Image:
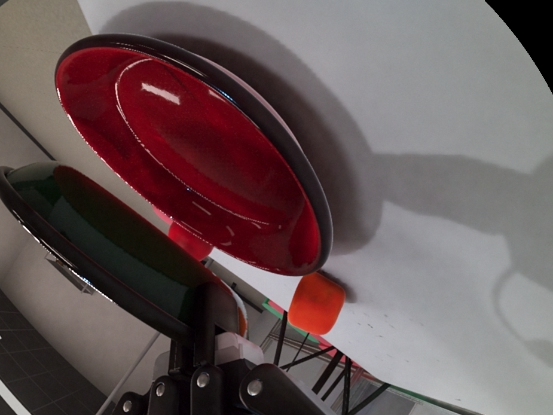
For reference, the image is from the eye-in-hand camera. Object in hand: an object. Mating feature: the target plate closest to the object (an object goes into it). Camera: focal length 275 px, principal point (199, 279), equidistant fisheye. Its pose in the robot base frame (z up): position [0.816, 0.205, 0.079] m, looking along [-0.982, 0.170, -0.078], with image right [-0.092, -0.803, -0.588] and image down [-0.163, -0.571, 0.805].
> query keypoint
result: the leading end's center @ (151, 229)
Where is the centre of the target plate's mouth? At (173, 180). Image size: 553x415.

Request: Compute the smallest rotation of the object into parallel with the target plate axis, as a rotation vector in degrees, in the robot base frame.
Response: [2, 4, 0]

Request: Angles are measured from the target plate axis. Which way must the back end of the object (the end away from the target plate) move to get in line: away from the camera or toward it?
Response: Toward it

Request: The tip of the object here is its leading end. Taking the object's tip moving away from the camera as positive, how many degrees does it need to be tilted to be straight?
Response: 5°

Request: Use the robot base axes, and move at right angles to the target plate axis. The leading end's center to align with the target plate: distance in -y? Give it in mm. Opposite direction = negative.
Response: -10

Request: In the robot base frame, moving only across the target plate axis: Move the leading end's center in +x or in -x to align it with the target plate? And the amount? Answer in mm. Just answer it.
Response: +x, 3 mm

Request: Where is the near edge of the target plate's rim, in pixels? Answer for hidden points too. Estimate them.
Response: (230, 106)

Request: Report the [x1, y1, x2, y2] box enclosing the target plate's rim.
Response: [61, 50, 316, 272]

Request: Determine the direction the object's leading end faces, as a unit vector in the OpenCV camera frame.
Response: [0.61, -0.79, -0.01]

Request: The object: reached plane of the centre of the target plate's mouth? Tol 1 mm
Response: No

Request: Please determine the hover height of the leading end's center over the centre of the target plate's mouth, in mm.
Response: 40 mm

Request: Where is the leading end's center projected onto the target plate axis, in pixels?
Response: (140, 221)

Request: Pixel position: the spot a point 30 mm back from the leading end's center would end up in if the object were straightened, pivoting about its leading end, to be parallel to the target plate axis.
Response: (127, 262)

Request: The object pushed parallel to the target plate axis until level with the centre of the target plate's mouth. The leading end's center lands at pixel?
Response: (184, 188)

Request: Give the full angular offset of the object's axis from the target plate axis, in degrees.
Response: 5°
